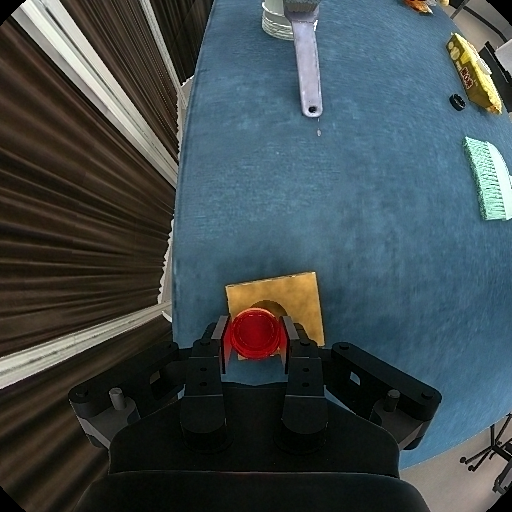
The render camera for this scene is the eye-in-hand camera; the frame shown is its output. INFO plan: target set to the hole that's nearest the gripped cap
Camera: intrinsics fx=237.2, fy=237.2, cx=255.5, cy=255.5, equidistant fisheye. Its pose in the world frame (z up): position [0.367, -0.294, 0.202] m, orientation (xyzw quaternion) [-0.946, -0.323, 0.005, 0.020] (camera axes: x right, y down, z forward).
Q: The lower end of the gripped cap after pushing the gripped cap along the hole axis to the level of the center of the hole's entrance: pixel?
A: (255, 320)

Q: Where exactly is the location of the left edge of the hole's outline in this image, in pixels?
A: (243, 322)

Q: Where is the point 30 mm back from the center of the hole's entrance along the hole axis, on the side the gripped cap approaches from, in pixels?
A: (268, 332)

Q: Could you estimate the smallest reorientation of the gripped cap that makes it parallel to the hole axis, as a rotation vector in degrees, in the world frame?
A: [0, -1, 0]

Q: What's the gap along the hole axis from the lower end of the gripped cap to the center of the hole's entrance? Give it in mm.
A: Can't tell exactly from nearly end-on: roughly 26 to 46 mm. A look from the side would help.

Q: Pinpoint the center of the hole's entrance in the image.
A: (266, 322)

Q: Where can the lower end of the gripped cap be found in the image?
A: (255, 330)

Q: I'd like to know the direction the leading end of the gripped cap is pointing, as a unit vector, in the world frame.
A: [-0.01, 0.00, -1.00]

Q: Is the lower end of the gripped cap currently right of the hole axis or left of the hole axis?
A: left

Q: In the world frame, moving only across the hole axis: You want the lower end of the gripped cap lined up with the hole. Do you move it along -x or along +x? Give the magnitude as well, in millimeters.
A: 7.9 mm +x

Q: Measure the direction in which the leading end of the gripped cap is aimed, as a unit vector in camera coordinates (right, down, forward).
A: [-0.01, 0.04, 1.00]

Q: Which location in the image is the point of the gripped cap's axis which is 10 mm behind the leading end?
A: (255, 334)

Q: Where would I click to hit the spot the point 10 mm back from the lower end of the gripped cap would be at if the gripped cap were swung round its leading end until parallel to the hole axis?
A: (255, 334)

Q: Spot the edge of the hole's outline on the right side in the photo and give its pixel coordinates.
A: (288, 321)
